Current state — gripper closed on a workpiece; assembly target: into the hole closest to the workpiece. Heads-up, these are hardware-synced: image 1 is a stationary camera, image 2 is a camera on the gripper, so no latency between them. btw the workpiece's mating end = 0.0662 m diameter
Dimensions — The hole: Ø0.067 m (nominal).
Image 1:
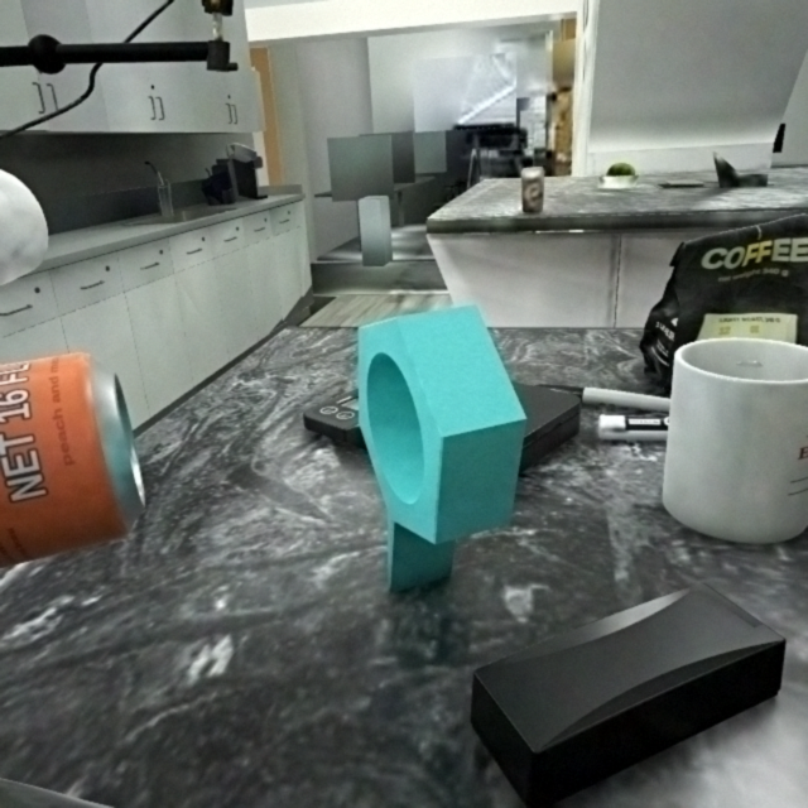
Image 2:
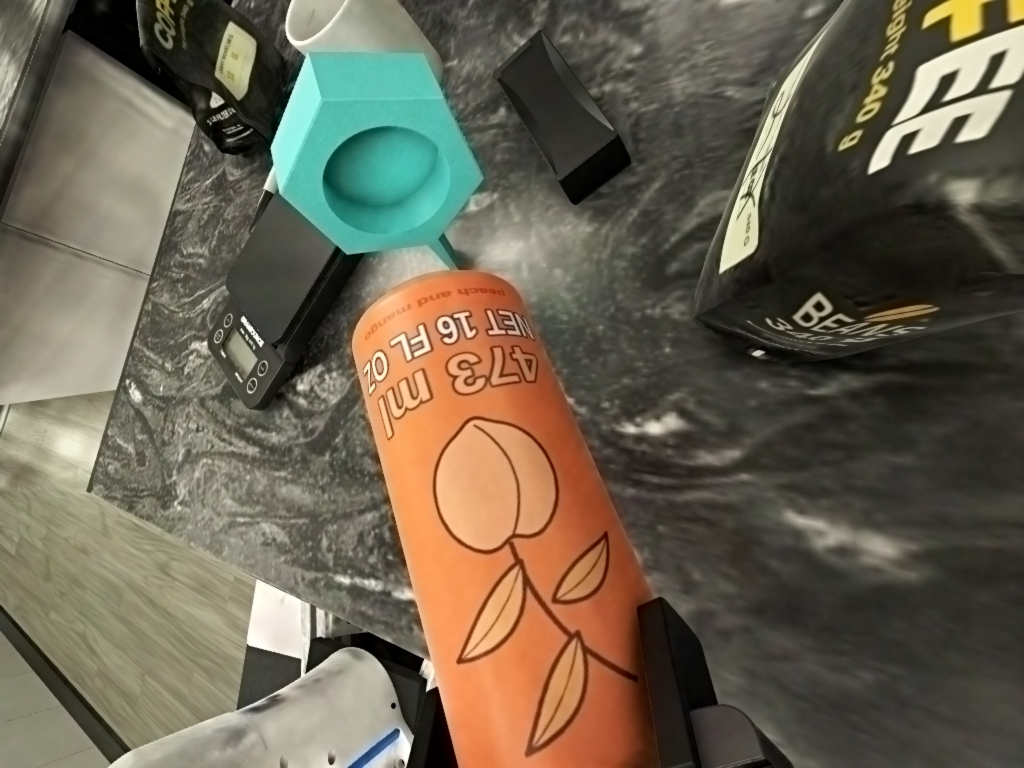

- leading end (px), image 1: x=130, y=439
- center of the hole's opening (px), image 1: x=392, y=428
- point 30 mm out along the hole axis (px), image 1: x=326, y=442
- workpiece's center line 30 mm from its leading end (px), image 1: x=37, y=458
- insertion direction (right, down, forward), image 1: [0.92, -0.18, 0.34]
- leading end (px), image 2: x=434, y=312
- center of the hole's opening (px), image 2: x=389, y=186
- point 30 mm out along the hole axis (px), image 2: x=403, y=226
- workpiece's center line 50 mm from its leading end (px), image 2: x=475, y=428
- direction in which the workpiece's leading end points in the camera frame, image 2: [-0.34, -0.86, 0.37]
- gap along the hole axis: 104.2 mm
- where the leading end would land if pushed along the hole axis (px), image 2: x=375, y=140
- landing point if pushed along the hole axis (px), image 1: x=401, y=387
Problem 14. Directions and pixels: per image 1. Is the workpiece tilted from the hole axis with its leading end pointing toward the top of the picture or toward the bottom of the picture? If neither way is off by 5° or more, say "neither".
neither
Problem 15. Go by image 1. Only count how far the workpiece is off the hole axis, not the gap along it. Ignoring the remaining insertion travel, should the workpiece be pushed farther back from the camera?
Yes.
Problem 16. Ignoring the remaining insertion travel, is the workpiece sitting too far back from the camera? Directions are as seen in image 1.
No.
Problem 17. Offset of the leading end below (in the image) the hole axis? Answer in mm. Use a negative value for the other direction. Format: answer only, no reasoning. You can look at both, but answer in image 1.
-16.0
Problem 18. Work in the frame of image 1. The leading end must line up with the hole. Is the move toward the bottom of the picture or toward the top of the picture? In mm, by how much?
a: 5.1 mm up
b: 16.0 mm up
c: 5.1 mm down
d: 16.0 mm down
d
